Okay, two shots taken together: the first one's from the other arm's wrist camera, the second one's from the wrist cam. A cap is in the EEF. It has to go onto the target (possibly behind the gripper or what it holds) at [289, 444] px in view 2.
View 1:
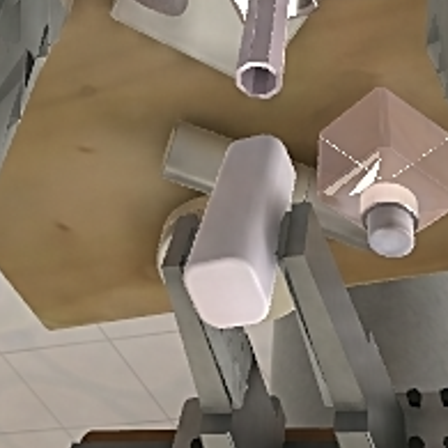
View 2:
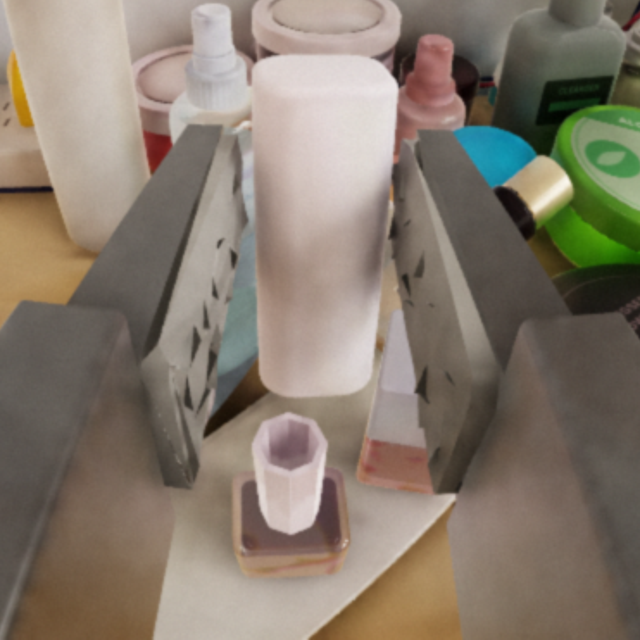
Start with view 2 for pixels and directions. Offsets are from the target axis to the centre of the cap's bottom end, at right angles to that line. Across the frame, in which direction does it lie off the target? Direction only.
right
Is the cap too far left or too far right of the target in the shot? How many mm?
Right, 3.7 mm
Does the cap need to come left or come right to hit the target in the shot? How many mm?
Left, 3.7 mm
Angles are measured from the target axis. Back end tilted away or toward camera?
away
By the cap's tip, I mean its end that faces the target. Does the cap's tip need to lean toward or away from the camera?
It needs to lean away from the camera.
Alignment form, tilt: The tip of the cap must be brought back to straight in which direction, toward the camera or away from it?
The tip must be brought back 13.9° away from the camera.
